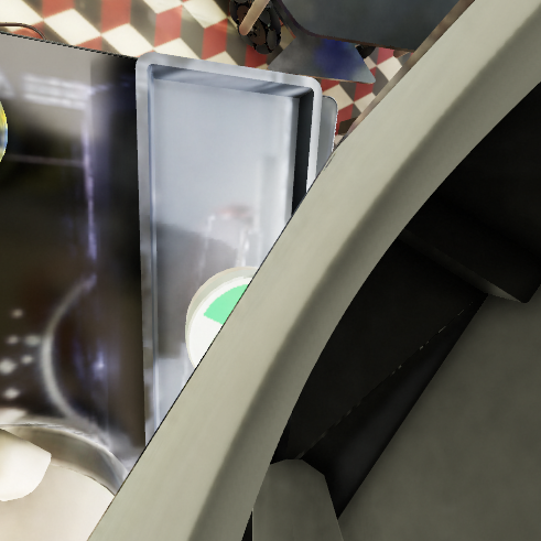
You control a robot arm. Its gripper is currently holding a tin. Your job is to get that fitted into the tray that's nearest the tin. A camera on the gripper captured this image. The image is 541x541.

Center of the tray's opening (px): (229, 301)
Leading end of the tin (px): (241, 318)
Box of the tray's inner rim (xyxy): [146, 63, 313, 490]
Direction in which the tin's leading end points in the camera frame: [-0.28, -0.22, 0.94]
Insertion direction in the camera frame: [-0.30, -0.20, 0.93]
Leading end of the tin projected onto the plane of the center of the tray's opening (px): (233, 306)
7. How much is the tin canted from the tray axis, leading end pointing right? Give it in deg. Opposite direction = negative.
1.3
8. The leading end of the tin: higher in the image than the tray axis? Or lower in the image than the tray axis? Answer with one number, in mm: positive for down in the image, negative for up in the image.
3.3
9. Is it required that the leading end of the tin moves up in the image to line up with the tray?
Yes
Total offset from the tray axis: 4.1 mm
